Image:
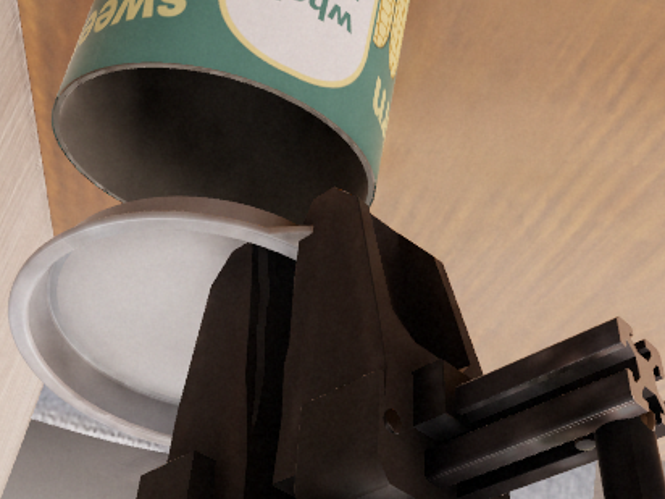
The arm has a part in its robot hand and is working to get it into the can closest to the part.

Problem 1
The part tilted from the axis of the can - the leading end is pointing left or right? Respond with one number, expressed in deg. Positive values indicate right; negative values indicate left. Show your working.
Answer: Leading end at (211,312)
10 mm back along its center line: (200,358)
If it were straight, that would be at (197,365)
The difference has a component of 1.2 px right
At about 5.83 px/mm, that's 1.2 / 5.83 = 0.2 mm
Its rear end leans asin(0.2 / 10) = 1° that way, so its leading end points left
Final answer: -1
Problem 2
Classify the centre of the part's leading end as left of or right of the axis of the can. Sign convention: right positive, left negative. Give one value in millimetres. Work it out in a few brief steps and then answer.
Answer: Leading end at (211,312), can at (214,163)
Gap along the axis ≈ 32.2 mm
Pushed straight in, it lands at (250,161)
Its miss has a component of 33.9 px right
Scale that way ≈ 5.13 px/mm
Offset = 33.9 / 5.13 = 6.6 mm
Final answer: 6.6
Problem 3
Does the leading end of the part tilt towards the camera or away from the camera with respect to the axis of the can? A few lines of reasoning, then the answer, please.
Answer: If it were straight, the part would be seen about 69° from end-on
It's seen about 53° from end-on
Its rear end leans 69 - 53 = 16° towards the camera, so its leading end points away from the camera
Final answer: Away
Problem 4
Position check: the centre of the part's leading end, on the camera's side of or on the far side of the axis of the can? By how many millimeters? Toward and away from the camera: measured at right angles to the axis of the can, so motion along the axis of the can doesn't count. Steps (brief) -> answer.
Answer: Leading end at (211,312), can at (214,163)
Gap along the axis ≈ 32.2 mm
Pushed straight in, it lands at (250,161)
Its miss has a component of 11.8 px towards the camera
Scale that way ≈ 2.48 px/mm
Offset = 11.8 / 2.48 = 4.8 mm
Final answer: Camera's side, 4.8 mm
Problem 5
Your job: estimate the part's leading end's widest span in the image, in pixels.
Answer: 337 px
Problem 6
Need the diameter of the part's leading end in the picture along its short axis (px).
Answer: 205 px
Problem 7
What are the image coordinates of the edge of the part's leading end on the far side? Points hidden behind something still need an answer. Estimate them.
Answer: (186,401)
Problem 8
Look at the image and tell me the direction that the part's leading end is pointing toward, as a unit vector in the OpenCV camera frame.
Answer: [0.07, -0.69, 0.72]
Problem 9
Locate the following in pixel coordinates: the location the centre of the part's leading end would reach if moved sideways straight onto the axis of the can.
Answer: (172,313)
